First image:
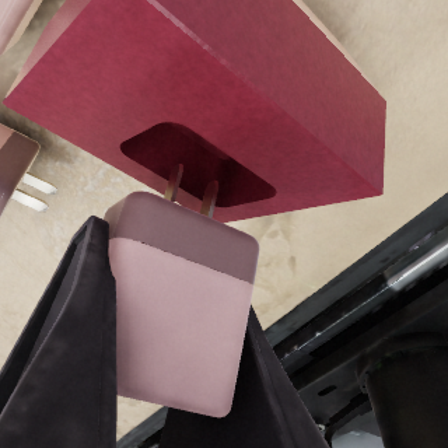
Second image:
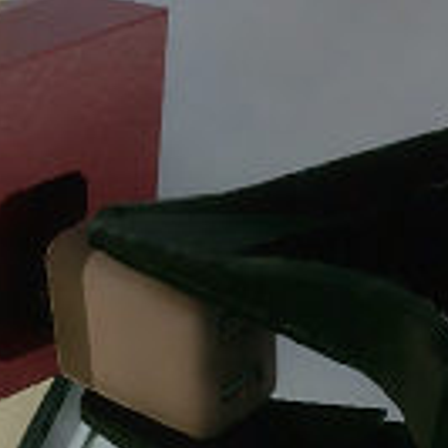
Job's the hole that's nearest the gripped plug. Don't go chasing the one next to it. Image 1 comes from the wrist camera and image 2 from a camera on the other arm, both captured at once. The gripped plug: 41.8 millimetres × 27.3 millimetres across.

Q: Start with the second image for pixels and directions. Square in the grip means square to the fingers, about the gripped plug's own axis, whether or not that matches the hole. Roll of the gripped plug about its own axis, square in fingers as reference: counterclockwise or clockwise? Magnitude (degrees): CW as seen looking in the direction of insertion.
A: counterclockwise, 10 degrees
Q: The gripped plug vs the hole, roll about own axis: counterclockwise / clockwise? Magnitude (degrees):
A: counterclockwise, 11 degrees
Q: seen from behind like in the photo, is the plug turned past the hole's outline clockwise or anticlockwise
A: anticlockwise
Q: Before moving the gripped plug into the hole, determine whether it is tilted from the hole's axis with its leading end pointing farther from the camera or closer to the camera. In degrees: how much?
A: closer, 1 degree
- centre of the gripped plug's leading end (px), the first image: (196, 173)
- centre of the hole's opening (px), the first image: (198, 171)
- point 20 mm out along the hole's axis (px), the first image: (182, 231)
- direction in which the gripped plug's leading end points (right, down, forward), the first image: [0.22, -0.87, 0.44]
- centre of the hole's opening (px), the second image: (39, 268)
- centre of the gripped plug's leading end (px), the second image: (42, 268)
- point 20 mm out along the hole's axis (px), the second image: (98, 291)
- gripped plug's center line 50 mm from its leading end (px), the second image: (199, 335)
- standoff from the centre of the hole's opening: 1 mm
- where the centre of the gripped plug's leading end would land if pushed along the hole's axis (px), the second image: (39, 267)
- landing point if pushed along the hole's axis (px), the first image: (197, 170)
